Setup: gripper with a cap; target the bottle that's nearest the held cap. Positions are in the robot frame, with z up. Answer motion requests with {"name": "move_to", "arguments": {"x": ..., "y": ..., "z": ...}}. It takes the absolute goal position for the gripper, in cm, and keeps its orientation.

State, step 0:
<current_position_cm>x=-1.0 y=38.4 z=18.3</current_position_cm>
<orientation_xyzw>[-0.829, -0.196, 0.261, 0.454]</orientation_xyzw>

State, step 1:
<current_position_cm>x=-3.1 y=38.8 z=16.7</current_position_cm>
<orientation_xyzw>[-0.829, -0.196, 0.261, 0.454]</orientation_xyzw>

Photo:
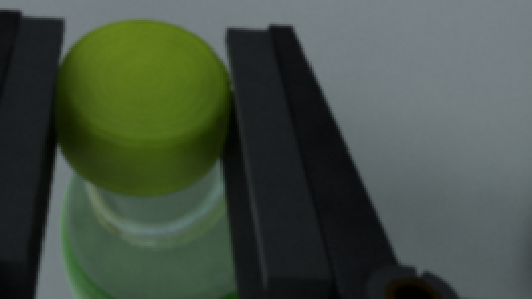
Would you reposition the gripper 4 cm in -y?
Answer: {"name": "move_to", "arguments": {"x": -3.1, "y": 34.8, "z": 16.7}}
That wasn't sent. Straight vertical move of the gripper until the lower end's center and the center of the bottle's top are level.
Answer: {"name": "move_to", "arguments": {"x": -3.1, "y": 38.8, "z": 15.3}}
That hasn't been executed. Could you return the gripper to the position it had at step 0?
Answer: {"name": "move_to", "arguments": {"x": -1.0, "y": 38.4, "z": 18.3}}
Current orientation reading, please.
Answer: [-0.829, -0.196, 0.261, 0.454]
